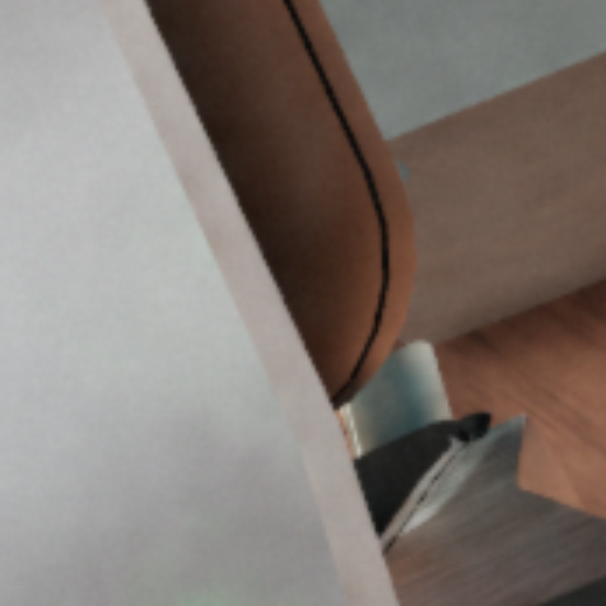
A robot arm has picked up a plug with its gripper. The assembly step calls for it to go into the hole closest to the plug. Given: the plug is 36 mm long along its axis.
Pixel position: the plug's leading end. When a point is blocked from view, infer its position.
(382, 364)
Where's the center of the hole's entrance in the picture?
(339, 192)
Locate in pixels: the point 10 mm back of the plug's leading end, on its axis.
(413, 477)
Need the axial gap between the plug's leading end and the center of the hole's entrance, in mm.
15.4 mm
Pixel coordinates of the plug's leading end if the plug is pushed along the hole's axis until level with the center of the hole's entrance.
(333, 184)
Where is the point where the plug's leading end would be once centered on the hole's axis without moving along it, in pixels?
(389, 371)
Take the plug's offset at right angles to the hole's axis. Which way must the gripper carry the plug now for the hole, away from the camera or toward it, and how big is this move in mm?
Away from the camera, 2.3 mm.
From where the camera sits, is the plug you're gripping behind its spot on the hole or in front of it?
In front
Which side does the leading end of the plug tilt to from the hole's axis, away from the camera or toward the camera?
away
